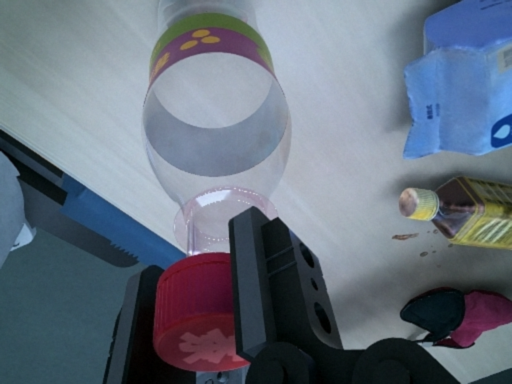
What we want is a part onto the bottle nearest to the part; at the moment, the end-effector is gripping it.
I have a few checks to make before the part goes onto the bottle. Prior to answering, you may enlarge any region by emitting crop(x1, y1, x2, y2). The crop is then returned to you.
crop(90, 140, 310, 360)
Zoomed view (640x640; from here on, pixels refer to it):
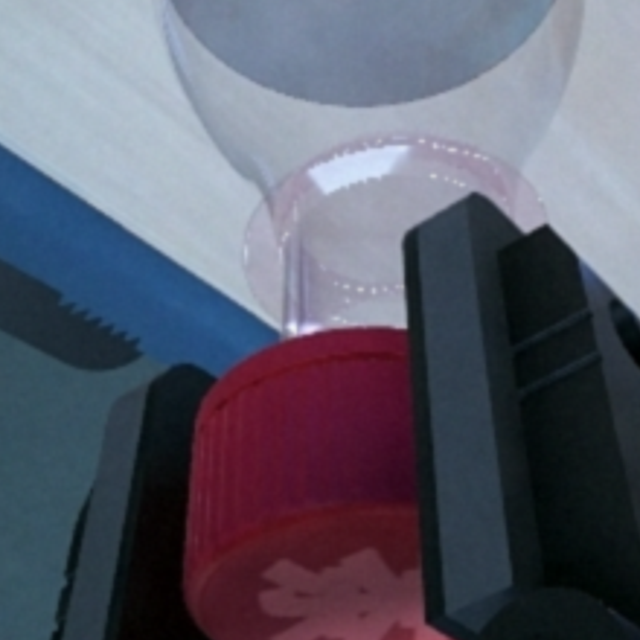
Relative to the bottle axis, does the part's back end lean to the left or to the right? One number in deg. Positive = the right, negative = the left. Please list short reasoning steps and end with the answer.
Leading end at (362, 429)
10 mm back along its center line: (364, 530)
If it were straight, that would be at (367, 529)
The difference has a component of 3.1 px to the left
At about 12.05 px/mm, that's 3.1 / 12.05 = 0.3 mm
Its back end leans asin(0.3 / 10) = 2° that way, so its leading end points to the right
Answer: -2
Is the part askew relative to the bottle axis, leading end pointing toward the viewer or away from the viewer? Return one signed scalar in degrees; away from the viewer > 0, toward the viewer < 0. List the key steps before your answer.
If it were straight, the part would be seen about 55° from end-on
It's seen about 55° from end-on
Its back end leans 55 - 55 = 0°
Answer: 0
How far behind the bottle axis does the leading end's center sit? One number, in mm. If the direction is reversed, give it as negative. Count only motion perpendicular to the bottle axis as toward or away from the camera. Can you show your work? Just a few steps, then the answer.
Leading end at (362, 429), bottle at (410, 369)
Gap along the axis ≈ 8.4 mm
Pushed straight on, it lands at (358, 355)
Its miss has a component of 18.7 px toward the viewer
Scale that way ≈ 6.49 px/mm
Offset = 18.7 / 6.49 = 2.9 mm
Answer: -2.9
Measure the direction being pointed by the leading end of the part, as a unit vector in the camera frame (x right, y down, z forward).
[-0.10, -0.67, 0.74]
